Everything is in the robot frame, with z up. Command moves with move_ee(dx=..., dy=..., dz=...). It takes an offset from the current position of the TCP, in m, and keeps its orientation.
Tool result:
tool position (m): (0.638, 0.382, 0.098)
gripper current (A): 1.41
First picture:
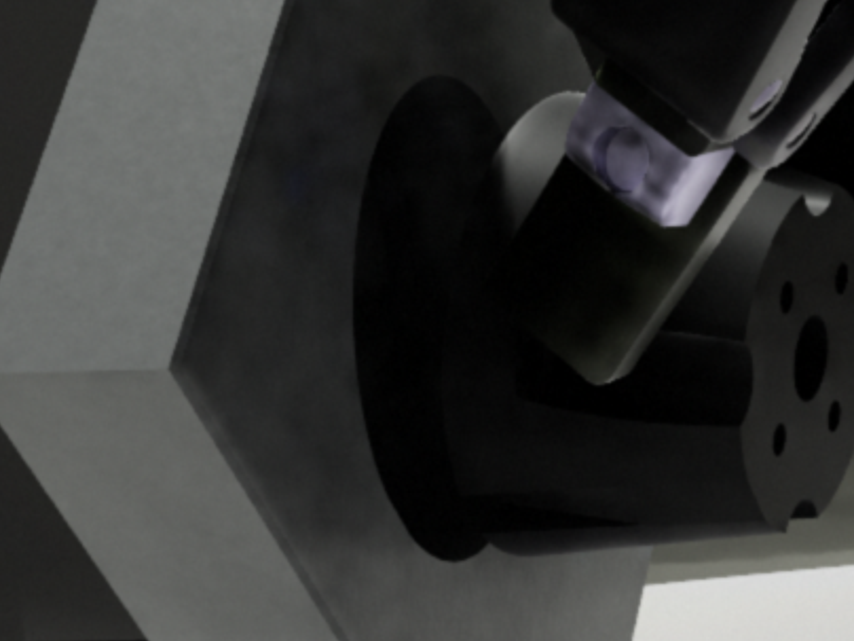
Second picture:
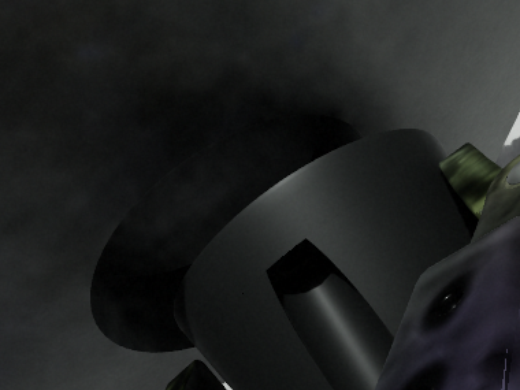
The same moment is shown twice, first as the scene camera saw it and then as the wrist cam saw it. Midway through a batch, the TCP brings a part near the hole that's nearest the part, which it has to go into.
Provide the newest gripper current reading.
1.41 A

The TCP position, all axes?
(0.638, 0.382, 0.098)
